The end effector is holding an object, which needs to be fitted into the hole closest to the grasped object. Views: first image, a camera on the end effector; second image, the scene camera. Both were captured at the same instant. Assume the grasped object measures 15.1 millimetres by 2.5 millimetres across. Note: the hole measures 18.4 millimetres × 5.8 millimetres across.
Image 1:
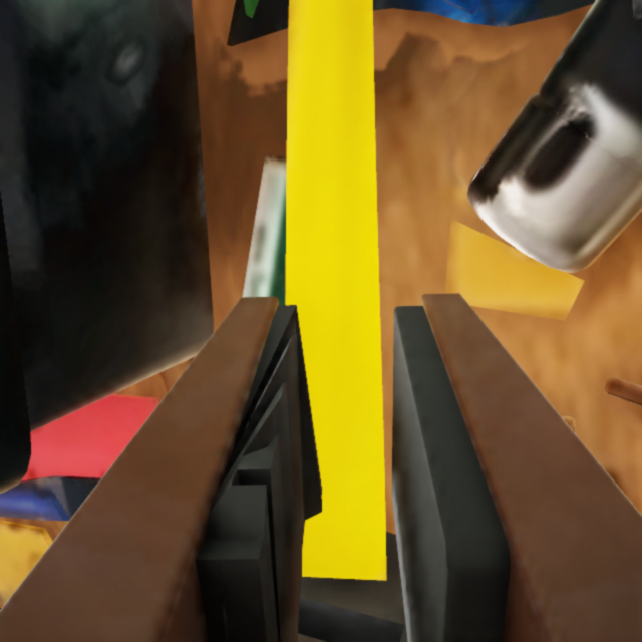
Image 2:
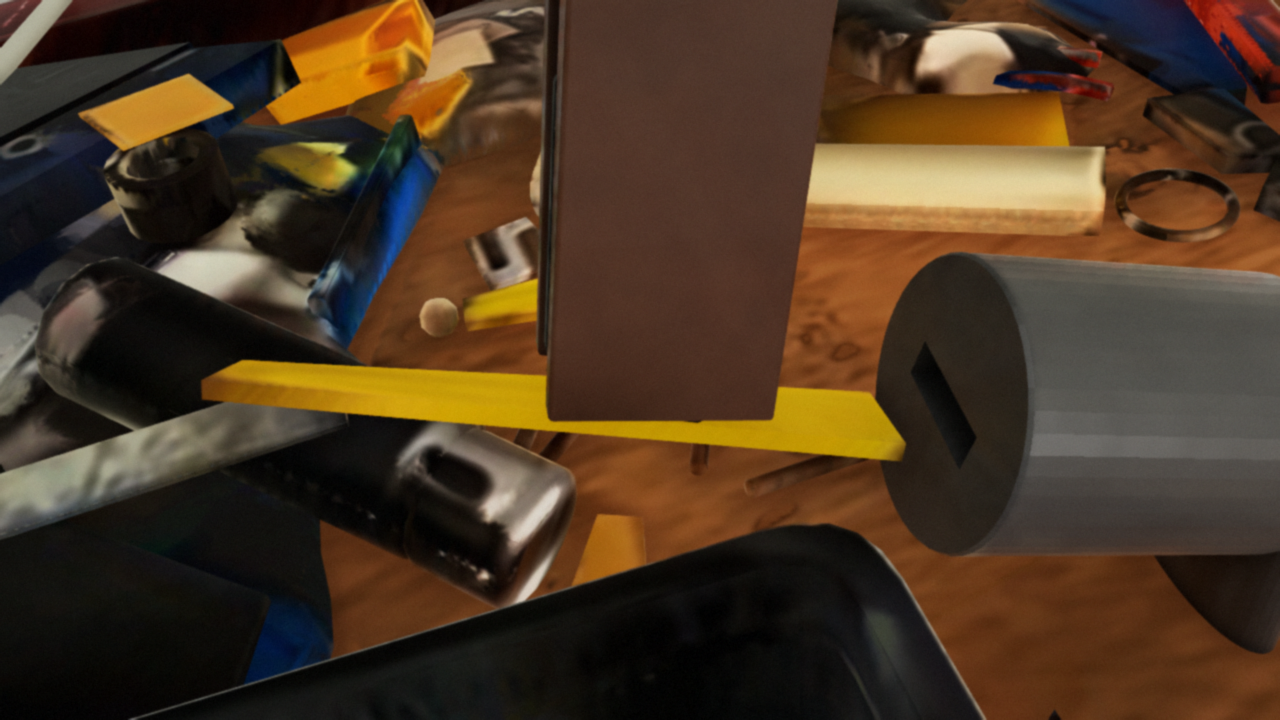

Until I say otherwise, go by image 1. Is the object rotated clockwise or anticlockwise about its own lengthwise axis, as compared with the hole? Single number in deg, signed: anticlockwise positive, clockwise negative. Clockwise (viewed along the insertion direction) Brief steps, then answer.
Across its leading end, its midline runs from [283, 569] to [386, 573]
Matched to the hole, that would run from [287, 556] to [384, 586]
So it's rolled about 18° anticlockwise
Answer: 18

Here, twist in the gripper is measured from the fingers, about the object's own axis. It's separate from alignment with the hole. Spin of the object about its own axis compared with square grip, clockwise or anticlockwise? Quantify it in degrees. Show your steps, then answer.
Across its leading end, its midline runs from [283, 569] to [386, 573]
Square in the fingers, that would run from [283, 569] to [386, 572]
So it's rolled about 1° clockwise
Answer: 1 degree clockwise

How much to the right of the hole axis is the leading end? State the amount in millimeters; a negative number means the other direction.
0.4

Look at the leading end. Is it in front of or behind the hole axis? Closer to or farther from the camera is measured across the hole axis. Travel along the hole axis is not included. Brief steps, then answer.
Image 1: leading end at [334, 571], hole at [338, 625]
Image 2: leading end at [885, 425], hole at [941, 403]
Let g be the gap along the axis, d the offset away from image 1's camera, and s the offset to the right in image 1
s ≈ 0.4 mm
In image 1 it looks 7.0 mm out along the axis: 0.6 g + 0.8 d = 7.0
In image 2 it looks 7.1 mm out along the axis: 0.87 g + 0.14 d + 0.47 s = 7.1
Solving: g = 7.4 mm, d = 3.2 mm
Answer: Behind

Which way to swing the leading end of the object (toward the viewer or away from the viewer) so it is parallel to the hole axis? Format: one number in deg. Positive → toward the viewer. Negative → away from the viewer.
1
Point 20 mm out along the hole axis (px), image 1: [325, 524]
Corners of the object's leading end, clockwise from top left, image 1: [284, 562], [385, 566], [386, 580], [282, 576]
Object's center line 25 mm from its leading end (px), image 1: [334, 432]
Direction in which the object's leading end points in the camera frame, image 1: [0.01, 0.90, 0.43]
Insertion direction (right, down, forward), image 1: [0.10, 0.90, 0.42]
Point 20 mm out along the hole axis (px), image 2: [799, 398]
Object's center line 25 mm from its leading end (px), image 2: [699, 412]
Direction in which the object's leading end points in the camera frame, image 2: [0.98, 0.08, 0.16]
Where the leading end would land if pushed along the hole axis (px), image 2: [935, 426]
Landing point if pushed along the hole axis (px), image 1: [338, 605]
